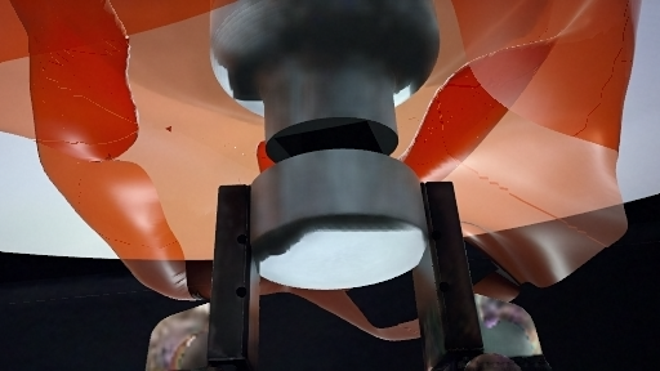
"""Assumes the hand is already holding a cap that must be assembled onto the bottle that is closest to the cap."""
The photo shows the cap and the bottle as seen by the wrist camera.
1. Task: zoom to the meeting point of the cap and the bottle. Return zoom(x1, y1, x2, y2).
zoom(160, 10, 450, 300)
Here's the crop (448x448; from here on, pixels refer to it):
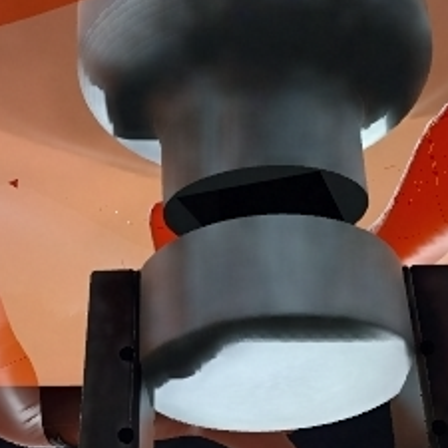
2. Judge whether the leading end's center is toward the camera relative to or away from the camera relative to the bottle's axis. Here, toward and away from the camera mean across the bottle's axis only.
Away
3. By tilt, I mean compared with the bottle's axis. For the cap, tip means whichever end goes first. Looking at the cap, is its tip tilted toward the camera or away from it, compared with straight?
away
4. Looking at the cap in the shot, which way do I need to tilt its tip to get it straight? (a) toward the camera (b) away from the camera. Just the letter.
a
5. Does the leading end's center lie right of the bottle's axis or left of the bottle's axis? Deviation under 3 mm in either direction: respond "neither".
neither
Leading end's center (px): (269,290)
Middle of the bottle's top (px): (266,213)
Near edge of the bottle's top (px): (262,165)
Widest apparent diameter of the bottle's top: 207 px
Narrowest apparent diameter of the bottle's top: 86 px
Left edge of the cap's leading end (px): (136,301)
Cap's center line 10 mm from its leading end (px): (274,352)
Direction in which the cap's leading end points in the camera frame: [-0.06, -0.85, 0.52]
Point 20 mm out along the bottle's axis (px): (276,342)
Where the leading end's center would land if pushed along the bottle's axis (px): (263,217)
